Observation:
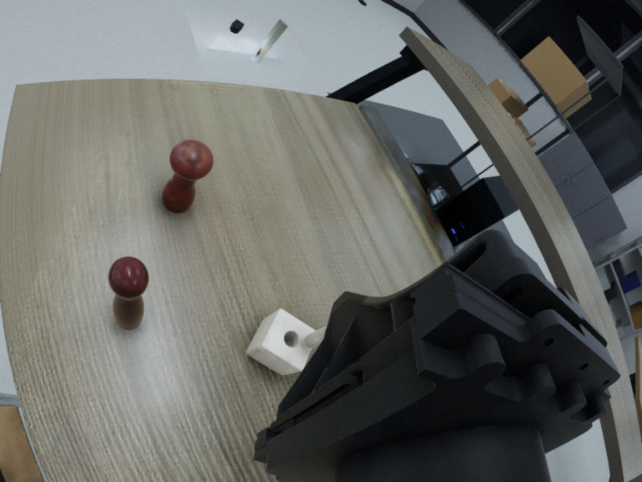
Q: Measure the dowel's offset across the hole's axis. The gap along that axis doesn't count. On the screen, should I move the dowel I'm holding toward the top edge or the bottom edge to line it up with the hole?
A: top
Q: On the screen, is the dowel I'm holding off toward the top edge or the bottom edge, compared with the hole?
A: bottom
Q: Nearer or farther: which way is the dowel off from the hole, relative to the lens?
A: Farther
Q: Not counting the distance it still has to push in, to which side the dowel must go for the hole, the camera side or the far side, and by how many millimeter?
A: To the camera side, 9.5 mm.
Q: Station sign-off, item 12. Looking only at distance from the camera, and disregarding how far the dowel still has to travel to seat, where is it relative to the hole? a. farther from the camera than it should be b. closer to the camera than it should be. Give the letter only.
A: a
